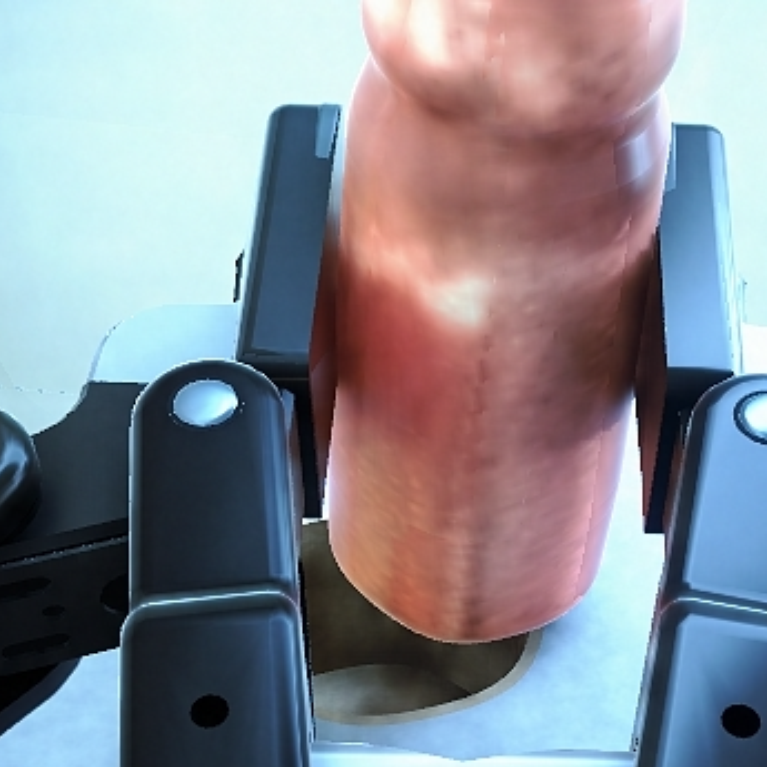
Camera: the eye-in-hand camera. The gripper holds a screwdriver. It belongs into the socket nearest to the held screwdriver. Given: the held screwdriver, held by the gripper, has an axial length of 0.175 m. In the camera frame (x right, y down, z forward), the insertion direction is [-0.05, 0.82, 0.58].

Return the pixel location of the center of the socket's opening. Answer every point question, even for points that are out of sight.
[380, 605]

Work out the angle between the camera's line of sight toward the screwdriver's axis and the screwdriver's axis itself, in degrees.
36.8°

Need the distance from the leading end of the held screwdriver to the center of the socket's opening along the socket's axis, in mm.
4.7 mm

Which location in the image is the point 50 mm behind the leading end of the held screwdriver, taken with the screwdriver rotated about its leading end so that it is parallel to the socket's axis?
[493, 159]

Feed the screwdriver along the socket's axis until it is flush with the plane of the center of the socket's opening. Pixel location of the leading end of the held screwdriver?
[465, 574]

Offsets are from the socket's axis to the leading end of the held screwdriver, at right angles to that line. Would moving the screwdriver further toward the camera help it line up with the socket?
Yes

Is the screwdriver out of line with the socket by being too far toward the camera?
No

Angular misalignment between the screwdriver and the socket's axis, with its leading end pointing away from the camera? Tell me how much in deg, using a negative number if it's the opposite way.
14.4

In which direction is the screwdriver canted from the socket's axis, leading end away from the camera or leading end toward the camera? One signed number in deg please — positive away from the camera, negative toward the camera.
14.4

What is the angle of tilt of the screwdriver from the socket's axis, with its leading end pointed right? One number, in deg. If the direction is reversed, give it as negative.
-0.8

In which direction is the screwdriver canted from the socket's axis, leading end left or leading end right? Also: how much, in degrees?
Left, 0.8°
